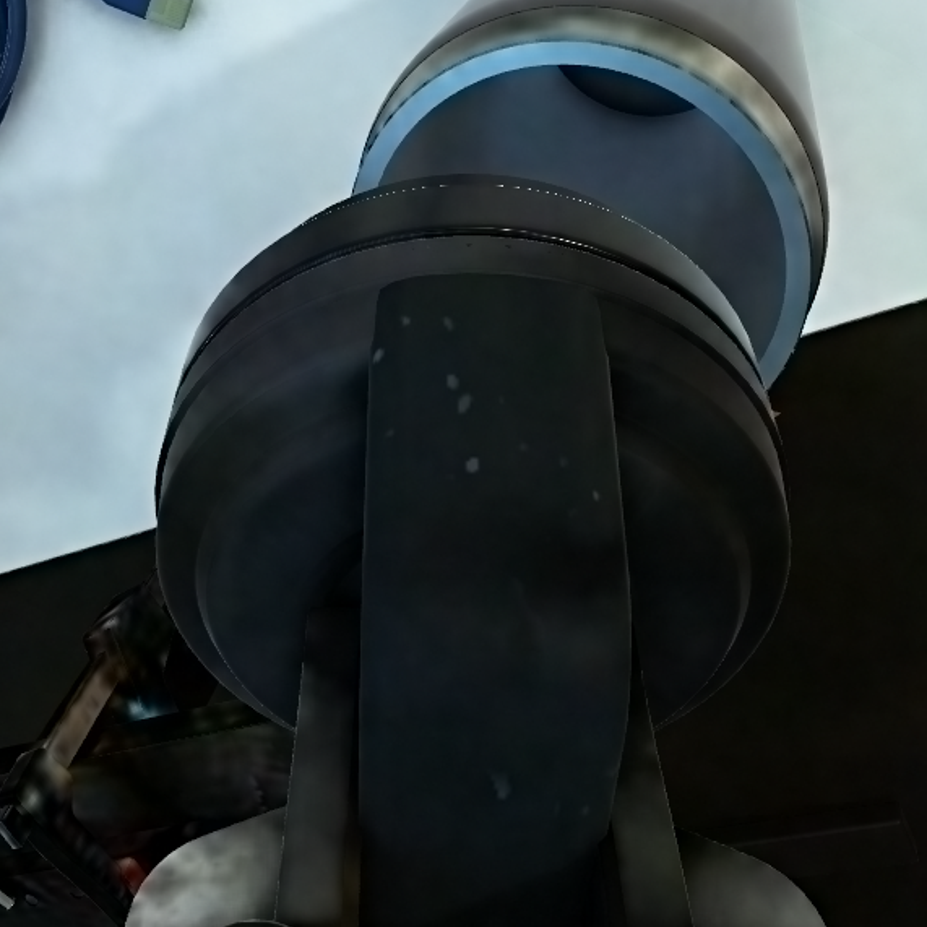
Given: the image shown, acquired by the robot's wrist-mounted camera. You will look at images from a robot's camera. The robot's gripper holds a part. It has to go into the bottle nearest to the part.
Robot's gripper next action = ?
Tilt the part's back end 15° left and 7° closer to the camera, pivoting on its leading end. Shift the part 0.8 cm right and 0.3 cm closer to the camera. Then slide it straight in.

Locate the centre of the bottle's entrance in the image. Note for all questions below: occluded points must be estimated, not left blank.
(569, 266)

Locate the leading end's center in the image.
(468, 385)

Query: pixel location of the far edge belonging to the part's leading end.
(403, 551)

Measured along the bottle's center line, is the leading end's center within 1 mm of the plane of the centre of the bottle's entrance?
No

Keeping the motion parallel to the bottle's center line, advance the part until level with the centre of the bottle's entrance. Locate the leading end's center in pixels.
(517, 266)
